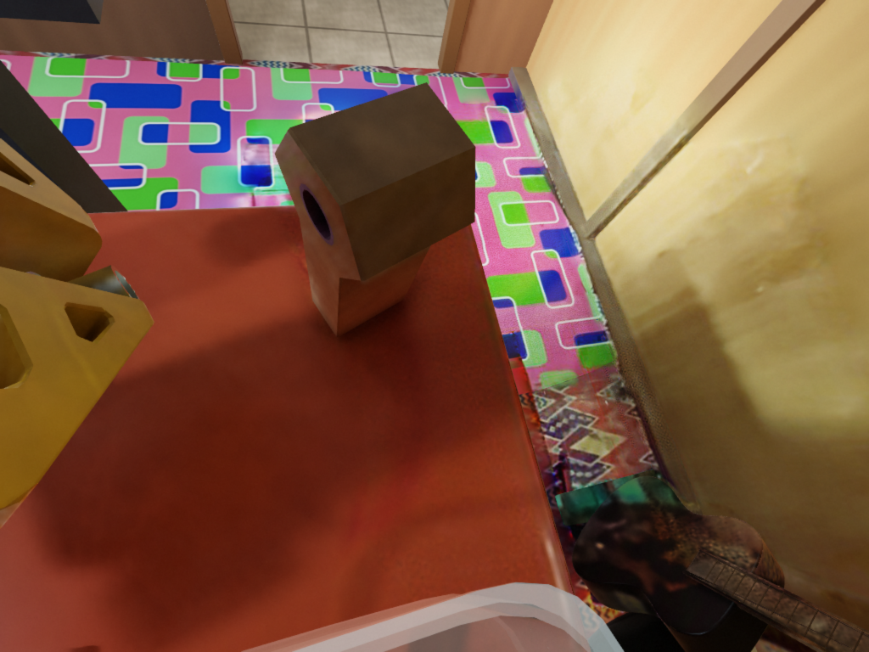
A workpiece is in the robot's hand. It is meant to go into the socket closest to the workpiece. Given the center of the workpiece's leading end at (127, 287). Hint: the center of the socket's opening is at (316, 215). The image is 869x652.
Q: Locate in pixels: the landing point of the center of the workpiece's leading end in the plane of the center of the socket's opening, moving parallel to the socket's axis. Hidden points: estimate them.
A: (309, 210)
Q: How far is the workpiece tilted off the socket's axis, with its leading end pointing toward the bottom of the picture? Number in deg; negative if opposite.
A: 0.7
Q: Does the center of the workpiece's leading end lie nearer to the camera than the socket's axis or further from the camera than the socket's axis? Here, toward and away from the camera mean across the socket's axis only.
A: further
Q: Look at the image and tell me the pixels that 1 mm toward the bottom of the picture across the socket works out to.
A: 5.6
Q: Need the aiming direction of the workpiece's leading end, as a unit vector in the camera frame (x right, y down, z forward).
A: [0.77, -0.49, 0.40]
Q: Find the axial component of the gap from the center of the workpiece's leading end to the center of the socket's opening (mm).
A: 33.0 mm
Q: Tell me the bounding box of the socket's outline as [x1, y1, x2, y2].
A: [302, 189, 330, 240]
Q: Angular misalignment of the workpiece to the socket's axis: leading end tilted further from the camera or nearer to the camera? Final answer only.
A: further
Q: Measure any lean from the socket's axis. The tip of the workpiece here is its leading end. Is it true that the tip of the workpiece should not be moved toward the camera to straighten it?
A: No
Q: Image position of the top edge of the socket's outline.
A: (303, 189)
